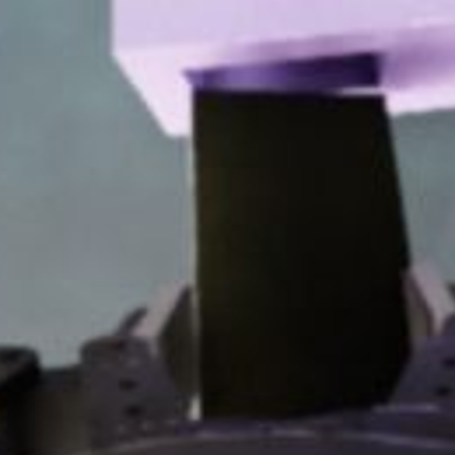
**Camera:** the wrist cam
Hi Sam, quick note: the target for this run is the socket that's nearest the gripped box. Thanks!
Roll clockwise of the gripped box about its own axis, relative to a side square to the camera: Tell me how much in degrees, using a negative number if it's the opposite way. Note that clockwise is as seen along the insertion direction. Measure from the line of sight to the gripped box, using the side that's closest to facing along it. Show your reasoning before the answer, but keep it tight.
Across its leading end, its midline runs from (187, 112) to (372, 117)
Square to the camera, that would run from (188, 121) to (375, 108)
So it's rolled about 12° clockwise
So: 12
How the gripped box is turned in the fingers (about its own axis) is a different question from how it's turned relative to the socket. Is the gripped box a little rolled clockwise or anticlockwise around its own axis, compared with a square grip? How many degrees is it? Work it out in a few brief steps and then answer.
Across its leading end, its midline runs from (187, 112) to (372, 117)
Square in the fingers, that would run from (188, 123) to (375, 107)
So it's rolled about 14° clockwise
So: 14 deg clockwise
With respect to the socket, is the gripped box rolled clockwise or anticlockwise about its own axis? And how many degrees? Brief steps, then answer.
Across its leading end, its midline runs from (187, 112) to (372, 117)
Matched to the socket, that would run from (188, 123) to (375, 107)
So it's rolled about 14° clockwise
So: 14 deg clockwise
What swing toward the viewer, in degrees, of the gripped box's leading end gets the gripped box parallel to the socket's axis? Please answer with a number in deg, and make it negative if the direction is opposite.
11
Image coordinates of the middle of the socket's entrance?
(286, 79)
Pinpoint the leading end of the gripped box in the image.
(281, 115)
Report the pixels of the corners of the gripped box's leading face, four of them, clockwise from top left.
(191, 87), (385, 93), (359, 139), (184, 134)
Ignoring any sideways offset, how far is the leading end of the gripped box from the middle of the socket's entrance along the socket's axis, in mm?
9.9 mm
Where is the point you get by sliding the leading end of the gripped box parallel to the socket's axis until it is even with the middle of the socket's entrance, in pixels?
(278, 79)
